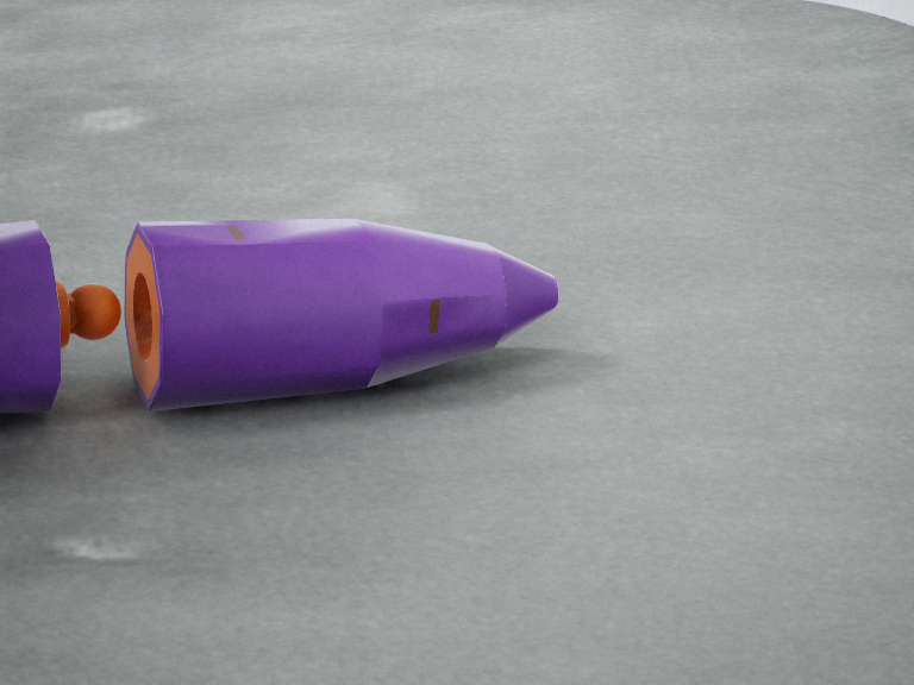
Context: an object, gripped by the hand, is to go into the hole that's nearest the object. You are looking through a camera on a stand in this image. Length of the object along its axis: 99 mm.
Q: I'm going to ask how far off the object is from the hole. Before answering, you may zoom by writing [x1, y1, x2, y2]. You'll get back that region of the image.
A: [0, 140, 240, 380]
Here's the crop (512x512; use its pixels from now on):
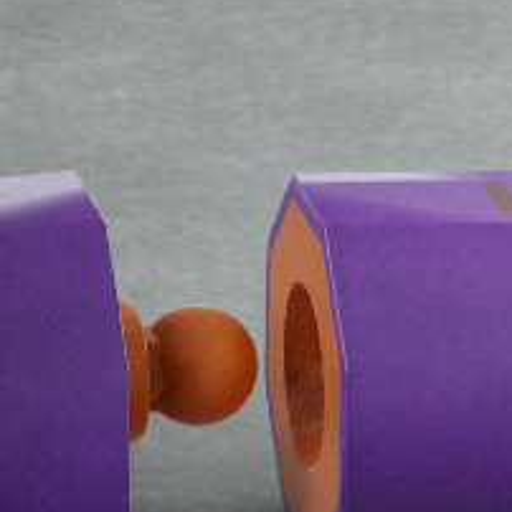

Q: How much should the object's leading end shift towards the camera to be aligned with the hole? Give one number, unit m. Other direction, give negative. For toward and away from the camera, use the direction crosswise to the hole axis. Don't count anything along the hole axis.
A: -0.0002

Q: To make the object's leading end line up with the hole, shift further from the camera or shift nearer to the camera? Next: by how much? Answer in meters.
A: further, 0.0002 m
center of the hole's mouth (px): (305, 375)
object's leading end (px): (257, 361)
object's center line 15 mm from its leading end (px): (93, 373)
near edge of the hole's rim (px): (323, 374)
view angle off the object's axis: 79.0°
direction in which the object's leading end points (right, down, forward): [0.96, -0.08, 0.28]
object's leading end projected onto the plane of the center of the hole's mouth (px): (304, 357)
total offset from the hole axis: 0.0016 m
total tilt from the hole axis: 0.3°
